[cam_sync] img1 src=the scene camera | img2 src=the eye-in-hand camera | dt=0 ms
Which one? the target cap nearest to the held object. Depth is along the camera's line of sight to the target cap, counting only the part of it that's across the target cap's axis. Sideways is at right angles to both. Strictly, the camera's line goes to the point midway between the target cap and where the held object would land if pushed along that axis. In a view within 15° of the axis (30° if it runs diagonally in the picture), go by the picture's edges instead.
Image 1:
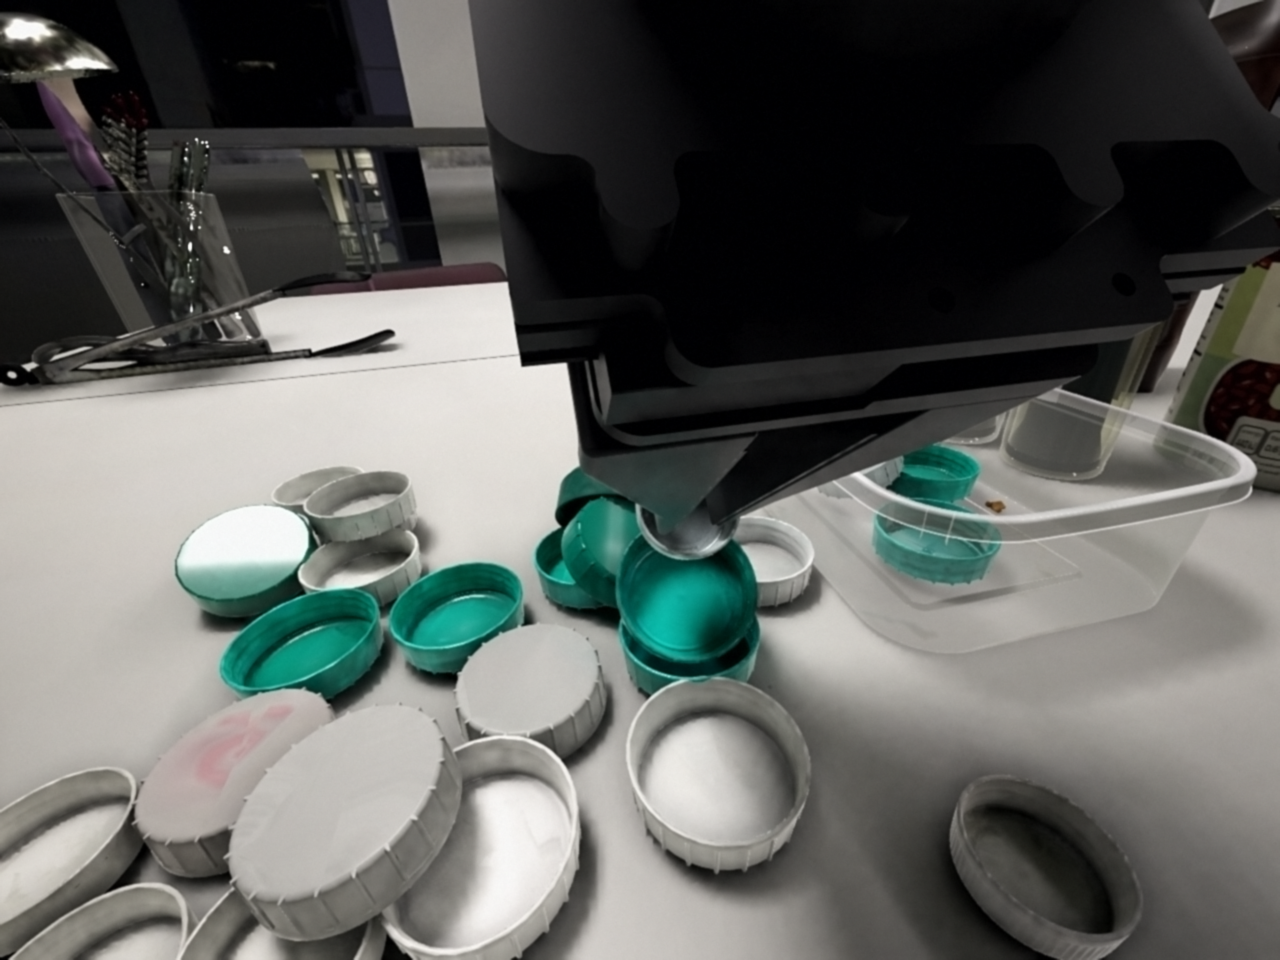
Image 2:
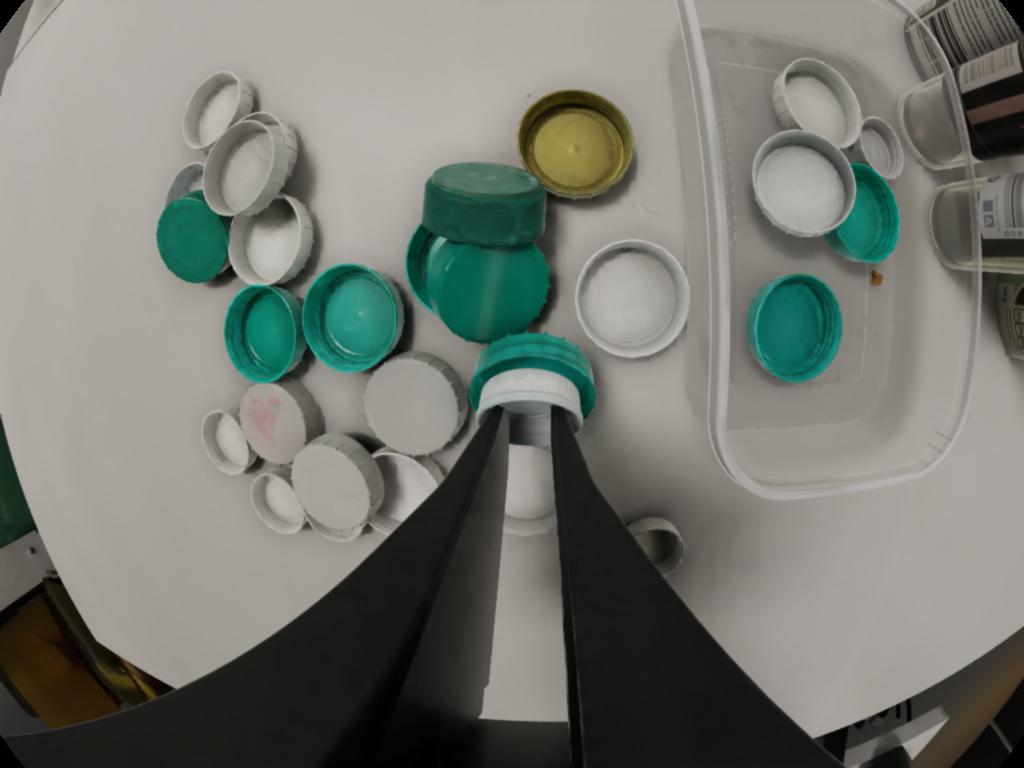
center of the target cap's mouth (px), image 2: (531, 400)

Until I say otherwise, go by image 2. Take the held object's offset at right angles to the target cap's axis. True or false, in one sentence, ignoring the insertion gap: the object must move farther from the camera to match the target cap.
True, it must move farther from the camera.
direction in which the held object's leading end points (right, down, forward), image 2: [0.05, -0.86, 0.51]
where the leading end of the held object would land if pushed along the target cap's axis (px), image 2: (531, 362)

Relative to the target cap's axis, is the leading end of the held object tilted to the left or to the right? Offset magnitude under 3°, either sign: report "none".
none
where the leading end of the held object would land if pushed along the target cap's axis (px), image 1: (676, 527)
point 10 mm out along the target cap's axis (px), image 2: (530, 426)
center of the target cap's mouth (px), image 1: (687, 585)
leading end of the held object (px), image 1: (682, 513)

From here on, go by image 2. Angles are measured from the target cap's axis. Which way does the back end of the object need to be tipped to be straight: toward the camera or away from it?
The back end needs to be tipped toward the camera.

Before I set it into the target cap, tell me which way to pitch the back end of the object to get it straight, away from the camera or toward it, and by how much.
Toward the camera by 9°
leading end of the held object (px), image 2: (530, 391)
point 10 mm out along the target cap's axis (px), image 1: (693, 575)

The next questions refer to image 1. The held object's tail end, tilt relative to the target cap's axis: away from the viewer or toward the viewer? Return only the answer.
toward

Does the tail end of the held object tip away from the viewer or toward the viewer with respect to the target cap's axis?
toward
